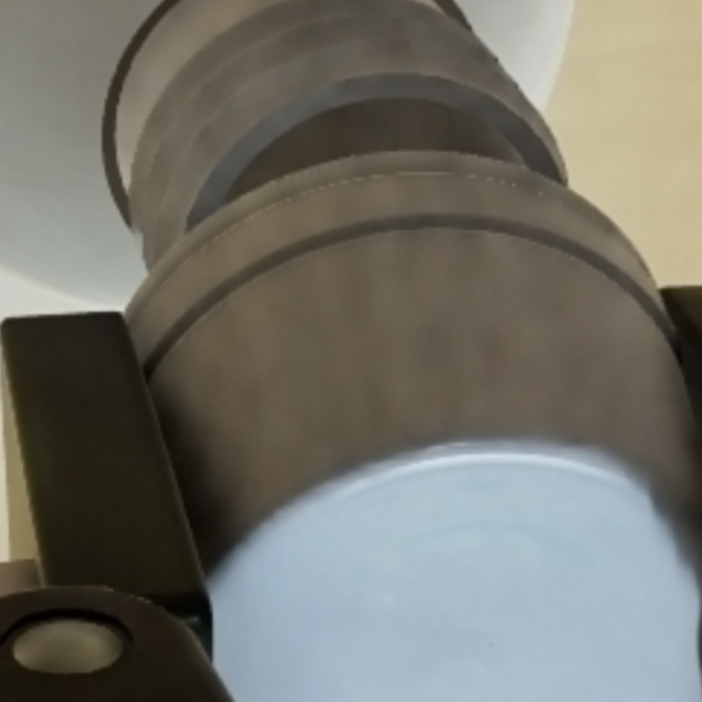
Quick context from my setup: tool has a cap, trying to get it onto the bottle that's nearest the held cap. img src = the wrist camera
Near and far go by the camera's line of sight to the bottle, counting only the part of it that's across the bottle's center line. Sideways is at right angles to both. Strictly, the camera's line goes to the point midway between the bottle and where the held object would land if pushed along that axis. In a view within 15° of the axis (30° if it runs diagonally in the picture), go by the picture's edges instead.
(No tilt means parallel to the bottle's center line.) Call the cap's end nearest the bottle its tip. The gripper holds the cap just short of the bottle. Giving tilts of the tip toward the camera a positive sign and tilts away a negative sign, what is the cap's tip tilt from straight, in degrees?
+5.8°
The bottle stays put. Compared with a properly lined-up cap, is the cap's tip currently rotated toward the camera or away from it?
The tip is rotated 5.8° toward the camera.
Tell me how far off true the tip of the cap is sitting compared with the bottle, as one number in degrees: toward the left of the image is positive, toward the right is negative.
-8.3°
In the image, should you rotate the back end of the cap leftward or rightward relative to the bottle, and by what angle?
Rightward, 8.3°
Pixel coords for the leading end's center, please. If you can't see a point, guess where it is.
[383, 384]
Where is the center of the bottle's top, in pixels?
[375, 259]
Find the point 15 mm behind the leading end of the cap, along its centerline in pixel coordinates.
[431, 557]
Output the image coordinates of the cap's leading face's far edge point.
[492, 568]
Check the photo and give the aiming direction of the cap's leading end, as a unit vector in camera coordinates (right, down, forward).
[-0.05, -0.56, 0.83]
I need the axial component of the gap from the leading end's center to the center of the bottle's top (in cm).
1.39
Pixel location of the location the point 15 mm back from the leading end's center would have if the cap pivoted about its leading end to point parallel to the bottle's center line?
[456, 520]
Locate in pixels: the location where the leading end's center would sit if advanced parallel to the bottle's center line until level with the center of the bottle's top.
[324, 276]
